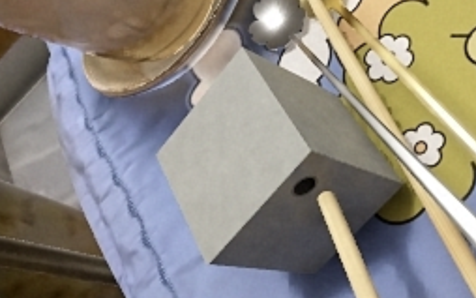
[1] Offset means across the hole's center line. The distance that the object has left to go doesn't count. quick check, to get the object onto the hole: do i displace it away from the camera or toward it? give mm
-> toward the camera, 5.3 mm
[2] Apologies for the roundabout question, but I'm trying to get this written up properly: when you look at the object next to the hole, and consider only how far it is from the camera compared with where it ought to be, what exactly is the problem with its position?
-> It's too far from the camera
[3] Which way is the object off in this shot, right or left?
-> It's off to the right.
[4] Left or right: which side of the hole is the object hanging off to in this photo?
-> right
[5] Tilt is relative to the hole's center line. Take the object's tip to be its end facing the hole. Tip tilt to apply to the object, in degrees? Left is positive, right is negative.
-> +9°
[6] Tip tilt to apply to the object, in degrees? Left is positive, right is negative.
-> +9°
